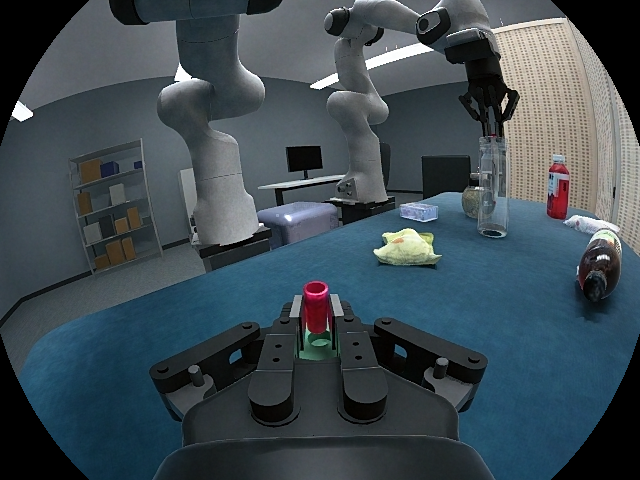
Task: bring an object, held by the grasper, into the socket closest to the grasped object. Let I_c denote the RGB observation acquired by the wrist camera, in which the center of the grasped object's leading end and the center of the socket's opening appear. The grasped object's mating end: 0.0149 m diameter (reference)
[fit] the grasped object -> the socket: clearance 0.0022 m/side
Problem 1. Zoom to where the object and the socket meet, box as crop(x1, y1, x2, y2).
crop(270, 270, 370, 370)
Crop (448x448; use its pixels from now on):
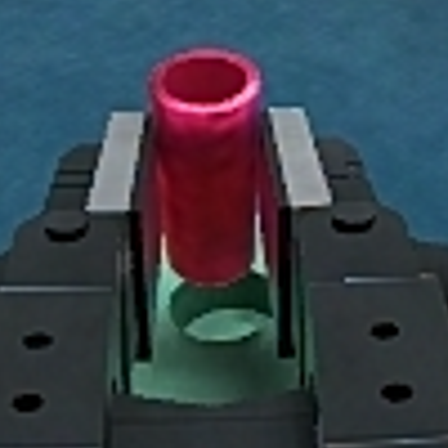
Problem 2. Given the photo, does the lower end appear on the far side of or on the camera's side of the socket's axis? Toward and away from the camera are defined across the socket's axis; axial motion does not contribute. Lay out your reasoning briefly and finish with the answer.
Lower end at x=211, y=257, socket at x=223, y=302
Gap along the axis ≈ 13.9 mm
Pushed straight in, it lands at x=220, y=318
Its miss has a component of 15.7 px towards the camera
Scale that way ≈ 3.8 px/mm
Offset = 15.7 / 3.8 = 4.1 mm
=> camera's side
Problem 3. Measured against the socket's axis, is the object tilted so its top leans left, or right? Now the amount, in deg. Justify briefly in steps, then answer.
Lower end at x=211, y=257
30 mm back along its center line: x=205, y=111
If it were straight, that would be at x=188, y=102
The difference has a component of 15.7 px right
At about 6.81 px/mm, that's 15.7 / 6.81 = 2.3 mm
Its top leans asin(2.3 / 30) = 4° that way, so its lower end points left
=> 4° right
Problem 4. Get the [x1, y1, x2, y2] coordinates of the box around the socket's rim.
[167, 267, 279, 340]
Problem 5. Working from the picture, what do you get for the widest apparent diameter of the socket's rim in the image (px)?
112
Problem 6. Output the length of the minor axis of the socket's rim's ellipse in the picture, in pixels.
72
